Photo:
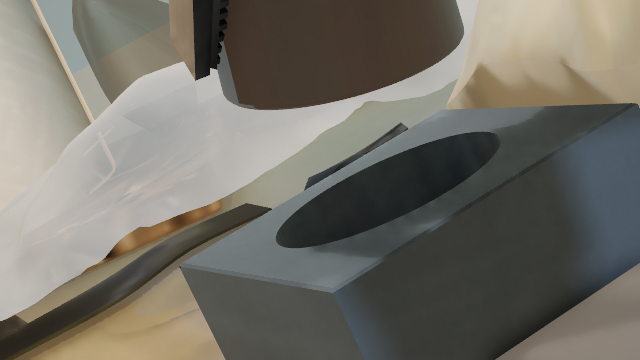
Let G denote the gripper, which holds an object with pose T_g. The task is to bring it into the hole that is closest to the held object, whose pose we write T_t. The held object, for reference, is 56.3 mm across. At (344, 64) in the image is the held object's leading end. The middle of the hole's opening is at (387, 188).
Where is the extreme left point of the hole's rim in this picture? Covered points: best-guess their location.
(275, 239)
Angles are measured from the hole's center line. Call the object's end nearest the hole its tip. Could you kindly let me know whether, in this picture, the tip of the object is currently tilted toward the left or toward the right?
The tip is tilted toward the left.
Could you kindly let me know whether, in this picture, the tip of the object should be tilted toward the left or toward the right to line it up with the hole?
The tip should be tilted toward the right.
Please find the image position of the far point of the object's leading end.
(332, 35)
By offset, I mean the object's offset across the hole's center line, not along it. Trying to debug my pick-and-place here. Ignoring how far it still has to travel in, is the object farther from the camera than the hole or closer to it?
Closer
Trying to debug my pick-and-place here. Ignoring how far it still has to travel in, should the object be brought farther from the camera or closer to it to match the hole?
Farther
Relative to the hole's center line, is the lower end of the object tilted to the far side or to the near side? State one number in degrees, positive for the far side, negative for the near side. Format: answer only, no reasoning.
6.6
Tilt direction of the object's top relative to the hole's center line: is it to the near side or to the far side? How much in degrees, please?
6.6° to the near side
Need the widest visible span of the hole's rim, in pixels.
246
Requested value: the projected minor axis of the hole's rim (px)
59
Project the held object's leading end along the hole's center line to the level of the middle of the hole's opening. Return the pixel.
(402, 190)
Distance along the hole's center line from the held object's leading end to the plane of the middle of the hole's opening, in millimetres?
32.3 mm
